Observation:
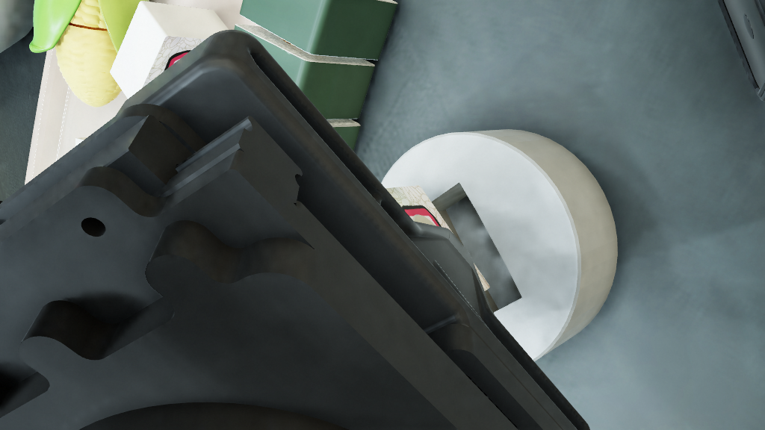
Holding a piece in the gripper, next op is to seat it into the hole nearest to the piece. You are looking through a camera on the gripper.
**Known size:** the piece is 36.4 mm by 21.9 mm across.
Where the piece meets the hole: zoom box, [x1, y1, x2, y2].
[360, 150, 640, 430]
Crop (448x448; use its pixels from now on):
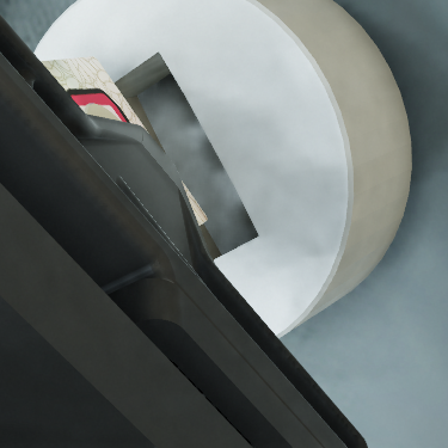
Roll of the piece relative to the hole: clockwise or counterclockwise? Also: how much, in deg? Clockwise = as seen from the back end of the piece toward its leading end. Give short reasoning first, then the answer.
Across its leading end, its midline runs from (52,88) to (163,250)
Matched to the hole, that would run from (59,84) to (156,254)
So it's rolled about 5° counterclockwise
=> counterclockwise, 5°
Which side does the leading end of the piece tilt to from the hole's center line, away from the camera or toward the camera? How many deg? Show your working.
Leading end at (107,168)
10 mm back along its center line: (88,175)
If it were straight, that would be at (75,177)
The difference has a component of 12.1 px toward the camera
At about 4.46 px/mm, that's 12.1 / 4.46 = 2.7 mm
Its back end leans asin(2.7 / 10) = 16° that way, so its leading end points away from the camera
=> away, 16°
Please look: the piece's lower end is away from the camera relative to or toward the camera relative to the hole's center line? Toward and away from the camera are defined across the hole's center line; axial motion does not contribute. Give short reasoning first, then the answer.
Leading end at (107,168), hole at (162,169)
Gap along the axis ≈ 6.6 mm
Pushed straight in, it lands at (126,162)
Its miss has a component of 32.5 px away from the camera
Scale that way ≈ 4.4 px/mm
Offset = 32.5 / 4.4 = 7.4 mm
=> away
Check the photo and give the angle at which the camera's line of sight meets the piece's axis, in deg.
20°
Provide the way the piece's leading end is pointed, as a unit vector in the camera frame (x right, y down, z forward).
[0.38, -0.07, 0.92]
